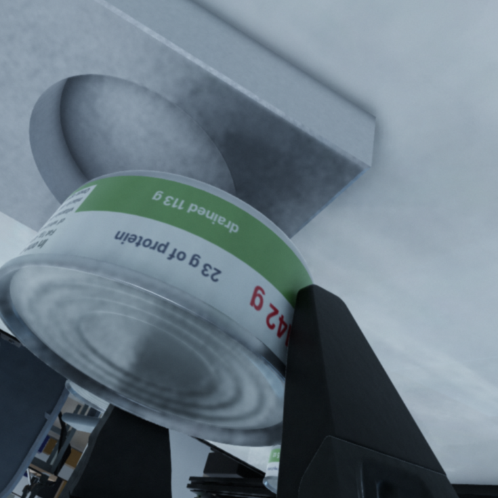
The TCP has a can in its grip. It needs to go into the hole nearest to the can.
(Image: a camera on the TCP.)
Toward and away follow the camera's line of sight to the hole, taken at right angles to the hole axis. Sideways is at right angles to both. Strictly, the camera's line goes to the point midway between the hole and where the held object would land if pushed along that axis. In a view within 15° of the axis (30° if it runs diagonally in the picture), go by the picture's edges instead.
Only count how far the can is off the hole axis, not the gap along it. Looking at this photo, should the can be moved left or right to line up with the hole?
It should be moved left.
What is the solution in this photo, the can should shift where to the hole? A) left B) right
A
